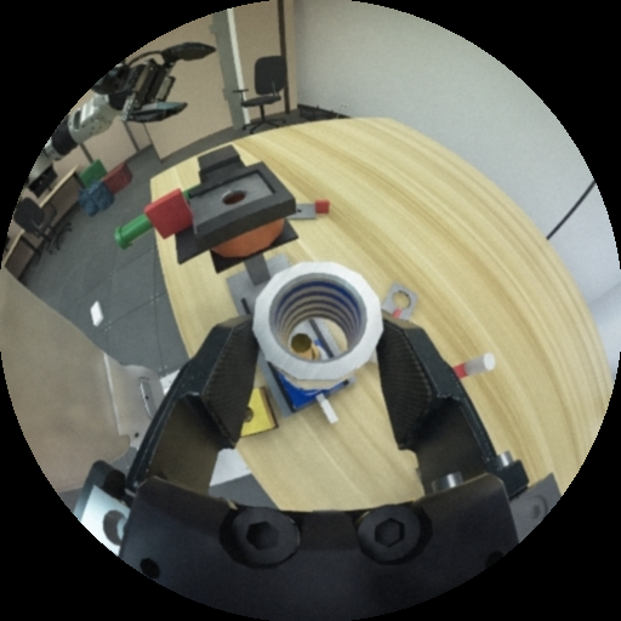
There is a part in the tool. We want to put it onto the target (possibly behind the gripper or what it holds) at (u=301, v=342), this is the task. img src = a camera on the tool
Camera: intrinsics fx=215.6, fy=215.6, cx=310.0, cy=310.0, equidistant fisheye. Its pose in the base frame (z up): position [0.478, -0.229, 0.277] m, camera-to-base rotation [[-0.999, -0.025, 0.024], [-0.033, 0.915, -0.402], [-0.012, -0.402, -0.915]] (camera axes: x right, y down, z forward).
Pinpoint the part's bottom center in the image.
(317, 346)
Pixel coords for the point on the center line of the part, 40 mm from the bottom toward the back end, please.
(317, 318)
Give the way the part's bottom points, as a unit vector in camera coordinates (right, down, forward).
[0.03, 0.41, 0.91]
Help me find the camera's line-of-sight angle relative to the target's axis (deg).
15°
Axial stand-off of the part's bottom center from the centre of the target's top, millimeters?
Hard to tell from this far: probably 0 to 9 mm. A closer look would help.
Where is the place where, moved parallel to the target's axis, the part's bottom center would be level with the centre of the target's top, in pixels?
(317, 347)
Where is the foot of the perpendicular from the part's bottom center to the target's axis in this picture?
(300, 341)
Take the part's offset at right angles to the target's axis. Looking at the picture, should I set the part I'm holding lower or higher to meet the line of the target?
higher
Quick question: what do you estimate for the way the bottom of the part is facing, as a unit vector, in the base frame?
[-0.02, 0.01, -1.00]
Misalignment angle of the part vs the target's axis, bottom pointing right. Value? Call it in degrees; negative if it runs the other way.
1
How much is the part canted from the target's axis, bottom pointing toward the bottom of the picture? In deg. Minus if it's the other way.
1
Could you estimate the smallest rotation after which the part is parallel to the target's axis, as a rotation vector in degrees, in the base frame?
[-1, -1, 0]
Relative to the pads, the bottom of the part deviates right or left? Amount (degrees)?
Right, 1°
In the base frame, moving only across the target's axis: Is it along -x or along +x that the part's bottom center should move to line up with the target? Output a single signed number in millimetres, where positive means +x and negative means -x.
9.2
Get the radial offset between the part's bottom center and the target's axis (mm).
9.5 mm
